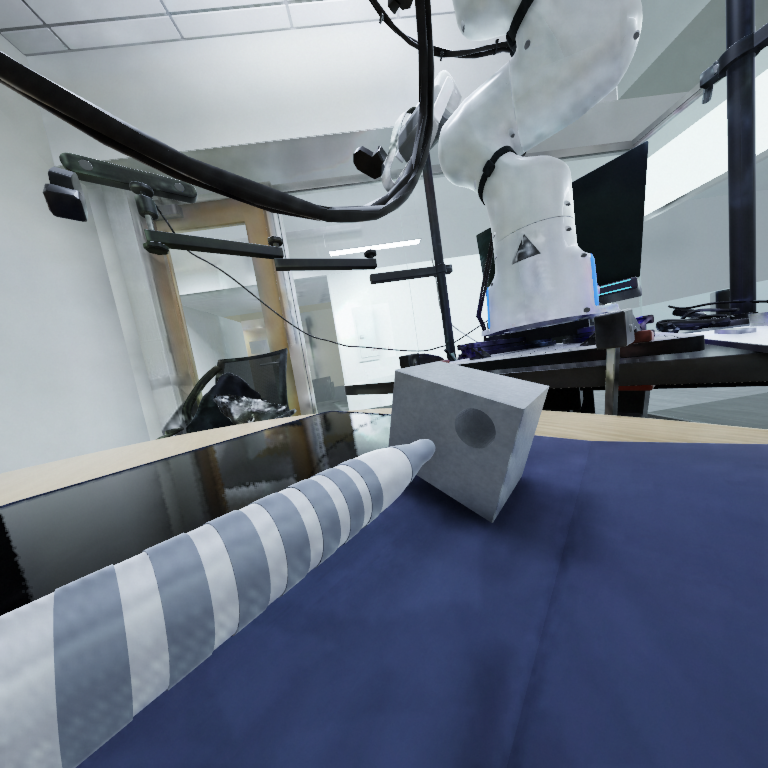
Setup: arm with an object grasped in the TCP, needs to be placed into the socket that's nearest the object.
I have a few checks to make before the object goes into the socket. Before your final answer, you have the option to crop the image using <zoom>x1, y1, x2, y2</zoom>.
<zoom>320, 300, 560, 540</zoom>
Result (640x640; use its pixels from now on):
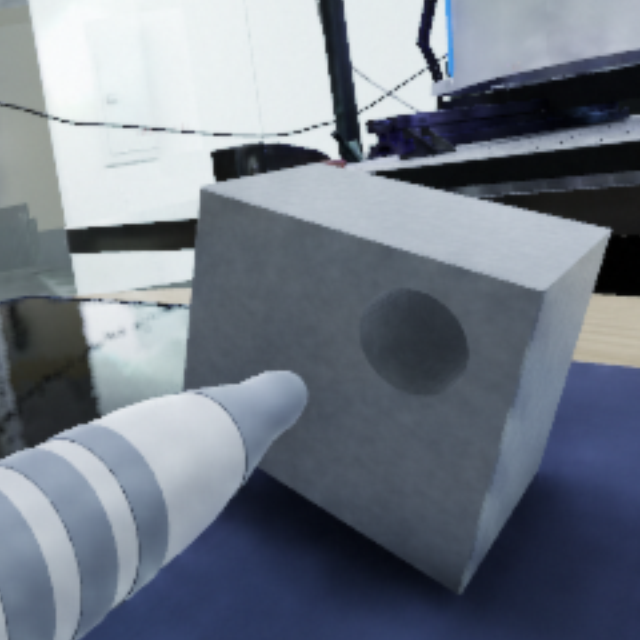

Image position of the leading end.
(290, 390)

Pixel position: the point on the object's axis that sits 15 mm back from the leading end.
(194, 449)

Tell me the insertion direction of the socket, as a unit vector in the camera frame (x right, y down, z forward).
[0.69, -0.17, 0.70]

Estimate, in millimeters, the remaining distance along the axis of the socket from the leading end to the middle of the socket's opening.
29 mm

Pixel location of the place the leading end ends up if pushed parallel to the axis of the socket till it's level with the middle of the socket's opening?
(425, 302)

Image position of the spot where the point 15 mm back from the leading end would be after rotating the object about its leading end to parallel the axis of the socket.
(172, 466)

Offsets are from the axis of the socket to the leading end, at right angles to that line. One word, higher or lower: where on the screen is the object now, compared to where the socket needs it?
higher

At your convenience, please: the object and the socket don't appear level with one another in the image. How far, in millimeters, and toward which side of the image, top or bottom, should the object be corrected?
Toward the bottom, 6 mm

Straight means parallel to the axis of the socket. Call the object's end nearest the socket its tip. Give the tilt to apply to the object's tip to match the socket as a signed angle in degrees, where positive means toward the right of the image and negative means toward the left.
+7°

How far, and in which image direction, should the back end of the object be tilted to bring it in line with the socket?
7° to the left

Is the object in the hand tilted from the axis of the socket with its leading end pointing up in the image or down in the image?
down

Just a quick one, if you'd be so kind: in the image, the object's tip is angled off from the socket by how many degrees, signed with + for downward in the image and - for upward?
+8°

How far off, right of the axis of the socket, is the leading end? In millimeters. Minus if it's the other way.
+1

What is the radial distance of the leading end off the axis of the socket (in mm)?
6
